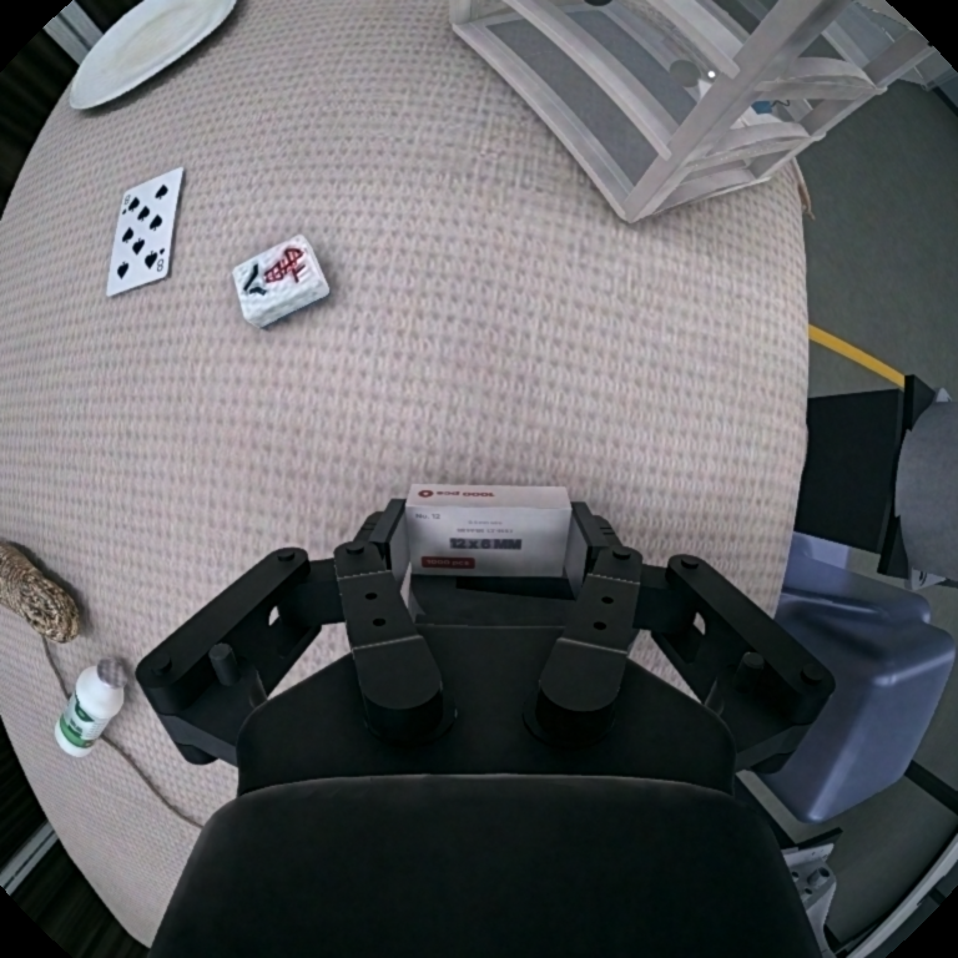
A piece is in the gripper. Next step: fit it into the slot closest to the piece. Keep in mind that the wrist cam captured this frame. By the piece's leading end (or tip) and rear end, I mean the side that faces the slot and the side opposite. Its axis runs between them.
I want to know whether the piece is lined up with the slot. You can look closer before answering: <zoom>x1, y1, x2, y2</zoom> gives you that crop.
<zoom>310, 300, 720, 710</zoom>
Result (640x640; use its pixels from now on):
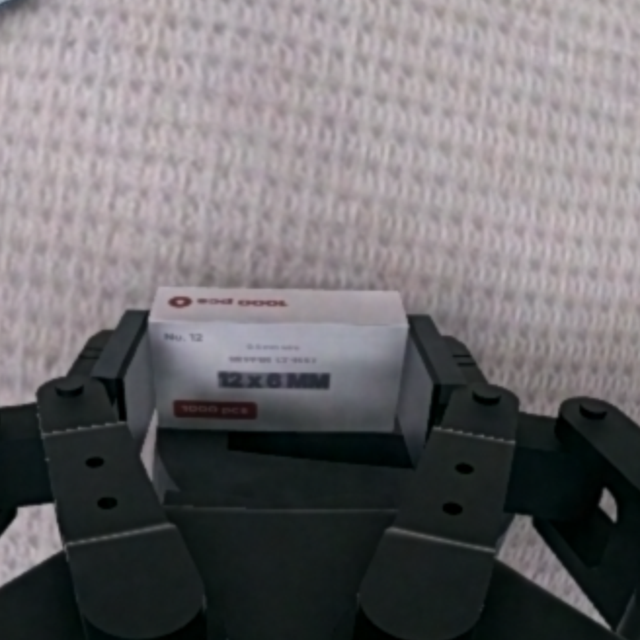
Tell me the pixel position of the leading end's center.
[275, 411]
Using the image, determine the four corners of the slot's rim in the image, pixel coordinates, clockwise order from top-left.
[228, 415], [442, 438], [458, 472], [227, 449]
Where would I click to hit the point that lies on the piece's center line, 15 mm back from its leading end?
[277, 361]
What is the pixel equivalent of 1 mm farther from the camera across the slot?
2.1
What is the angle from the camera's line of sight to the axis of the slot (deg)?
60
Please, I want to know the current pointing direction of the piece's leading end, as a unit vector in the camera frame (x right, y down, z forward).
[-0.01, 0.88, 0.47]
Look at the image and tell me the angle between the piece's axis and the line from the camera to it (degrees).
50
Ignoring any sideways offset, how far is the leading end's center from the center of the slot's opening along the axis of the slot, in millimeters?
5.7 mm
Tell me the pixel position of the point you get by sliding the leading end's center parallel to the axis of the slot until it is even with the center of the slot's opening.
[272, 431]
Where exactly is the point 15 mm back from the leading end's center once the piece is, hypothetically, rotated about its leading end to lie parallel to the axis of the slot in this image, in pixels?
[286, 356]
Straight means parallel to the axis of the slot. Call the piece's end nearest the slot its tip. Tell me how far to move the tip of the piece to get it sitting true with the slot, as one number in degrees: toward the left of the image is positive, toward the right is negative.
6°
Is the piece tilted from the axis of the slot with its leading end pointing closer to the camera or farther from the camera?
Farther
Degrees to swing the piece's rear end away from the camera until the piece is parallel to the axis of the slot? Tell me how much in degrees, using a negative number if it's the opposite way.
12
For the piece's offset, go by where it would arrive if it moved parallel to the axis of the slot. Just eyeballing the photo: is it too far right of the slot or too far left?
It's too far left.
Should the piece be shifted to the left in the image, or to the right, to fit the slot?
It should be shifted to the right.
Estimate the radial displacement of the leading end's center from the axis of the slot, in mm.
17.7
